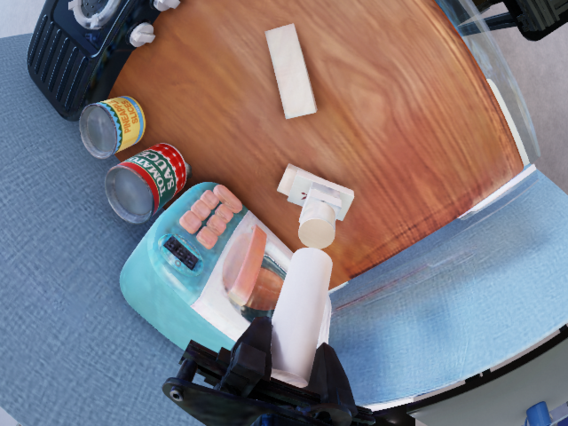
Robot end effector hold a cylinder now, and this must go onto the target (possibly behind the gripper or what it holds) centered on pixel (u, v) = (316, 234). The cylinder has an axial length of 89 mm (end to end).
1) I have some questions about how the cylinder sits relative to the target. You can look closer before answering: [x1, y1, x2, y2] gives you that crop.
[200, 160, 420, 380]
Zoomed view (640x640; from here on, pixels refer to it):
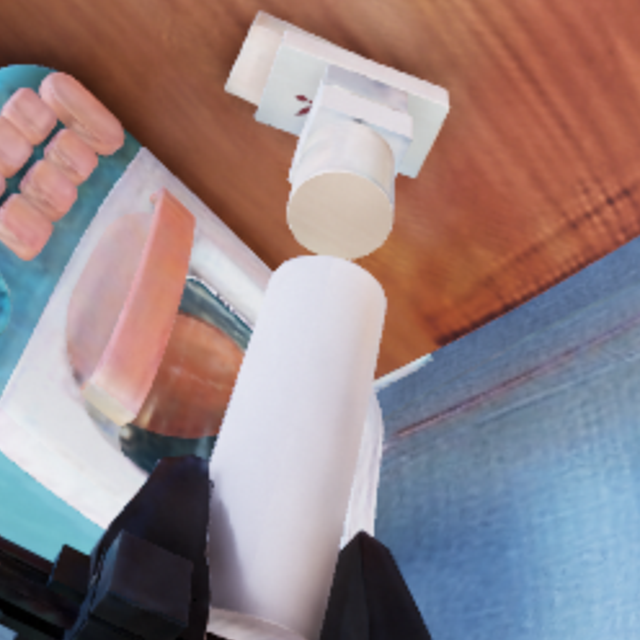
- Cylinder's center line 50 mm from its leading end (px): [283, 468]
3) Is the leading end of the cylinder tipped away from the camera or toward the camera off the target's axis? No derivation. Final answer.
Toward
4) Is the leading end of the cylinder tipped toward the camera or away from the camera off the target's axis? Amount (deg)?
Toward, 9°
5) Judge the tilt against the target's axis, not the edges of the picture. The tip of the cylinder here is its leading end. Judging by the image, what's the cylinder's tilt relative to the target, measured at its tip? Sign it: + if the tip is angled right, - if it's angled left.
4°
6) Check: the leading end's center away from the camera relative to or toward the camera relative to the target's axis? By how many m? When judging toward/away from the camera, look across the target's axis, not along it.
Away, 0.0045 m
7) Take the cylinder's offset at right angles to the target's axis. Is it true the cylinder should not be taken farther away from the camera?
Yes
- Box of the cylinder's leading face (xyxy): [268, 254, 386, 336]
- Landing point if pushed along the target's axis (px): [337, 230]
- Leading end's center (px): [326, 297]
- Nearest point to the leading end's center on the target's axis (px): [330, 283]
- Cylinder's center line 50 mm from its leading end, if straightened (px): [301, 450]
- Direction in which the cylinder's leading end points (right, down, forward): [0.25, -0.60, 0.76]
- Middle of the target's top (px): [339, 217]
